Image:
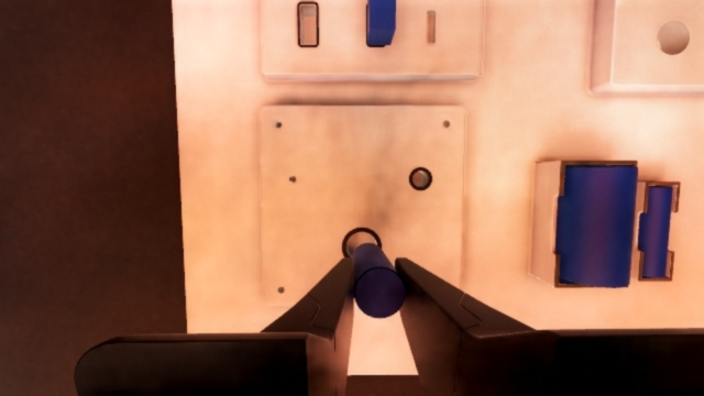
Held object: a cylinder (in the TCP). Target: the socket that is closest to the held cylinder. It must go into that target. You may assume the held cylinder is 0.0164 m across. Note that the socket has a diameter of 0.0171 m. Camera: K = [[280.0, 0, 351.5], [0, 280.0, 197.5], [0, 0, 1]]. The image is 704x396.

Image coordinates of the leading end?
[368, 259]
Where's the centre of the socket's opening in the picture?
[361, 247]
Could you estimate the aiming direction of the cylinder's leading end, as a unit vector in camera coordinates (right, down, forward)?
[-0.02, 0.00, 1.00]
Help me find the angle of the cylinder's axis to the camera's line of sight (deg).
13
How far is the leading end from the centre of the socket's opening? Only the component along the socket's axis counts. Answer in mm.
Hard to tell when looking along the axis: probably 6 to 22 mm. A side view would settle it.
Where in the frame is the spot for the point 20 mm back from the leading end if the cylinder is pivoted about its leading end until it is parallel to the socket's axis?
[371, 273]
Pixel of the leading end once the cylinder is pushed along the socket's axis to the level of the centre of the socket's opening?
[366, 249]
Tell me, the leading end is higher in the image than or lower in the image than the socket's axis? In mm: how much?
1.6 mm lower
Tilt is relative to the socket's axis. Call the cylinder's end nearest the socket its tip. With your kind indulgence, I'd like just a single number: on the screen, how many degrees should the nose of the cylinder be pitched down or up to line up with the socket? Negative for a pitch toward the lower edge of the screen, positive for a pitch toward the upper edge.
+4°
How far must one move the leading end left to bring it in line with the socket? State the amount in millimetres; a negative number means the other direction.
2.4
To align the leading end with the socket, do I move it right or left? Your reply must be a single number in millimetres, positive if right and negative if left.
-2.4
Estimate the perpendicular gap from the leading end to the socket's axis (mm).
2.8
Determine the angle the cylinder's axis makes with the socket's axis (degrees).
4
